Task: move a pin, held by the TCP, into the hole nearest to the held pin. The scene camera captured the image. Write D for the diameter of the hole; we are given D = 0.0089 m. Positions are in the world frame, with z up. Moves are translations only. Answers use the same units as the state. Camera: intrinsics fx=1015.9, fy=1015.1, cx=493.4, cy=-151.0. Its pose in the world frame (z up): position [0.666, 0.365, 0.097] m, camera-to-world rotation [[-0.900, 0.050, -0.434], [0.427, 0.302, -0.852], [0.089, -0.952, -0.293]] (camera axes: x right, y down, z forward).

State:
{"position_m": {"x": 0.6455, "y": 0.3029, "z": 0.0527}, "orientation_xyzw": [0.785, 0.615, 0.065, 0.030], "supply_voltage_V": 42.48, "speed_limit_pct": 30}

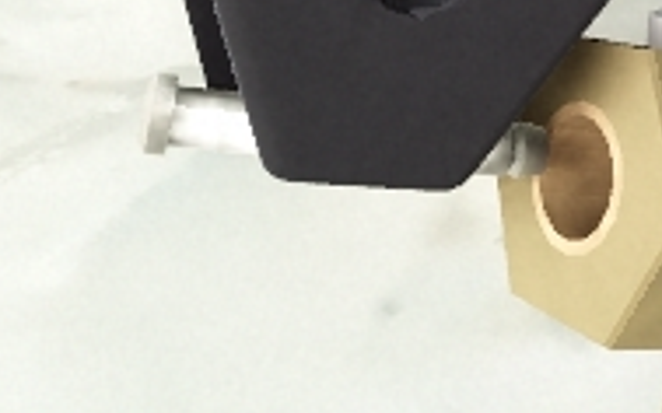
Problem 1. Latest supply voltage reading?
42.48 V
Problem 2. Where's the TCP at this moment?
{"x": 0.6455, "y": 0.3029, "z": 0.0527}
